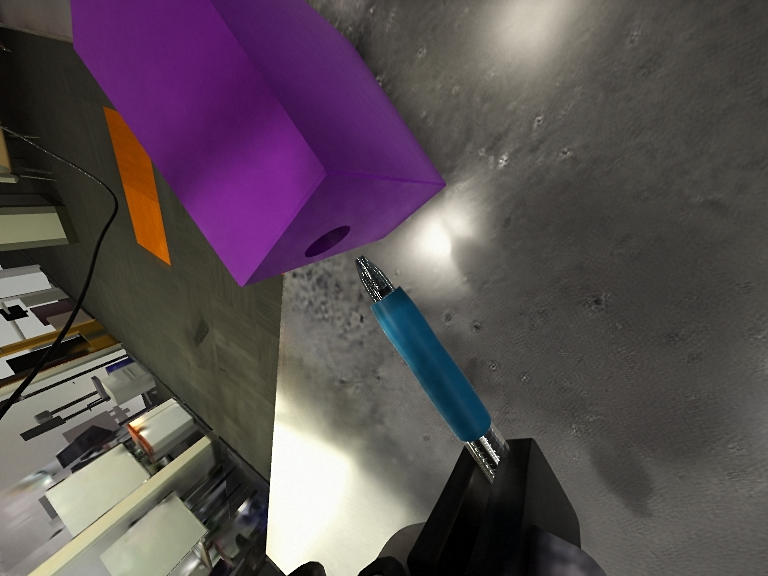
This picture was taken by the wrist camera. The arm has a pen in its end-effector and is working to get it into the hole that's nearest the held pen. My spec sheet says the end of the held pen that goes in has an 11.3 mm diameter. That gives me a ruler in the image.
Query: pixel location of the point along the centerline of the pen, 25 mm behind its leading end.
x=411, y=335
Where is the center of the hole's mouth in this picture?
x=328, y=241
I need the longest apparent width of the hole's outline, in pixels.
54
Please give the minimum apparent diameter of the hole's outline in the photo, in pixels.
15
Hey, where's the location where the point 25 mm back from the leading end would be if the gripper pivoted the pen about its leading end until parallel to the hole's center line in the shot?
x=411, y=335
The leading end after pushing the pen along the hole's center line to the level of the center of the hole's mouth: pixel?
x=343, y=234
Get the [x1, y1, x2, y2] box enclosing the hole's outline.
[304, 225, 350, 257]
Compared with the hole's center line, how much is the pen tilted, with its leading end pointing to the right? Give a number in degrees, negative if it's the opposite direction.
0
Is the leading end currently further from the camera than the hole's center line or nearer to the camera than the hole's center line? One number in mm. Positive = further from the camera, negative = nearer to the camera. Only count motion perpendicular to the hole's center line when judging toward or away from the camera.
2.1
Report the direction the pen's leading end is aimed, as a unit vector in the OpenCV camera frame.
[-0.56, -0.83, -0.01]
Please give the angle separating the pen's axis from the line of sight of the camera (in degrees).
81
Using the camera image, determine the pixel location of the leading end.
x=359, y=258
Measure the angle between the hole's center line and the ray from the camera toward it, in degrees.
75
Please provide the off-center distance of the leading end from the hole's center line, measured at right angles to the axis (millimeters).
4.7
